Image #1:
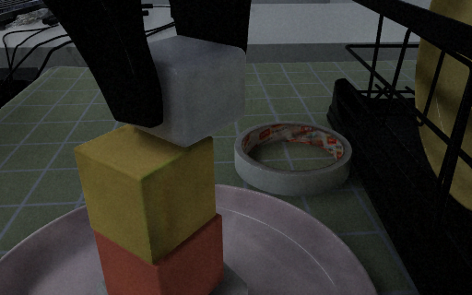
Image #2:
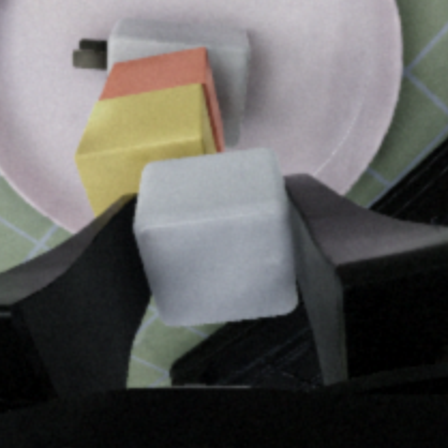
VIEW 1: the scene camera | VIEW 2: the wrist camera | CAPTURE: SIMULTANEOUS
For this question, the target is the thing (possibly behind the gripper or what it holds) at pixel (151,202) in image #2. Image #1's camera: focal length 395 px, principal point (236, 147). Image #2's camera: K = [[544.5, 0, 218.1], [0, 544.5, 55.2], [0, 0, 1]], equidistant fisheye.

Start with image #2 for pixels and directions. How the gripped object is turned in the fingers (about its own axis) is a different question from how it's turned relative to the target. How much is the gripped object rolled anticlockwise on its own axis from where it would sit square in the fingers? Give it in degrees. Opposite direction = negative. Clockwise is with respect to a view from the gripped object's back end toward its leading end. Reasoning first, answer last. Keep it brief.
Across its leading end, its midline runs from (156, 212) to (279, 197)
Square in the fingers, that would run from (156, 213) to (279, 196)
So it's rolled about 1° clockwise
=> -1
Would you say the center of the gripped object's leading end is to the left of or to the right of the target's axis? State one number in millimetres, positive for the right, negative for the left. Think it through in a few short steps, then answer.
Leading end at (217, 205), target at (151, 202)
Gap along the axis ≈ 2.1 mm
Pushed straight on, it lands at (217, 201)
Its miss has a component of 65.7 px to the right
Scale that way ≈ 3.81 px/mm
Offset = 65.7 / 3.81 = 17.2 mm
=> 17.2
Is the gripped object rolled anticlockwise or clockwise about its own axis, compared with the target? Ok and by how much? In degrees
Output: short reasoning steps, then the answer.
Across its leading end, its midline runs from (156, 212) to (279, 197)
Matched to the target, that would run from (157, 215) to (279, 195)
So it's rolled about 3° clockwise
=> Clockwise, 3°
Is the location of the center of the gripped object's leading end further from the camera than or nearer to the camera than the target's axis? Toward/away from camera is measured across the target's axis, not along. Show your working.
Image #2: leading end at (217, 205), target at (151, 202)
Image #1: leading end at (184, 121), target at (144, 141)
Let g be the gap along the axis, d the offset away from image #2's camera, and s the offset to the right in image #2
s ≈ 17.2 mm
In image #2 it looks -1.3 mm out along the axis: 0.59 g + 0.8 d - 0.08 s = -1.3
In image #1 it looks 5.7 mm out along the axis: 0.9 g - 0.4 d + 0.19 s = 5.7
Solving: g = 2.1 mm, d = -1.4 mm
=> Nearer
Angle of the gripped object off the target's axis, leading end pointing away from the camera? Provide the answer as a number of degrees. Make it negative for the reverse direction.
-1
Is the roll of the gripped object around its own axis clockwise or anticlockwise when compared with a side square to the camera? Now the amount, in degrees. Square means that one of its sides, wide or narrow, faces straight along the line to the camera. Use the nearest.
Anticlockwise, 6°
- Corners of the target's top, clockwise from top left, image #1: (71, 147), (147, 114), (214, 136), (141, 179)
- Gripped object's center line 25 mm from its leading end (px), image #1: (179, 54)
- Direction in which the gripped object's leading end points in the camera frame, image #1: [0.00, 0.88, 0.48]
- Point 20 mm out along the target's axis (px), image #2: (145, 251)
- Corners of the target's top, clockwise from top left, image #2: (71, 157), (202, 135), (227, 241), (108, 257)
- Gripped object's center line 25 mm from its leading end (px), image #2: (220, 271)
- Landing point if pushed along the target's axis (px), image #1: (184, 126)
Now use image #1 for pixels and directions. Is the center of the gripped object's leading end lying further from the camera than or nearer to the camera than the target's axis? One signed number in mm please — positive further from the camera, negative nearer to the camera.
9.4
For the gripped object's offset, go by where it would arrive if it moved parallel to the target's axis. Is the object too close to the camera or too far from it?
Too far
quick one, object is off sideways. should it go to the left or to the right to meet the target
to the left
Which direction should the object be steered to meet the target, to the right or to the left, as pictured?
It should be steered to the left.
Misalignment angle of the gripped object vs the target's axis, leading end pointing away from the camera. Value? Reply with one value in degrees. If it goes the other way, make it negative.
1
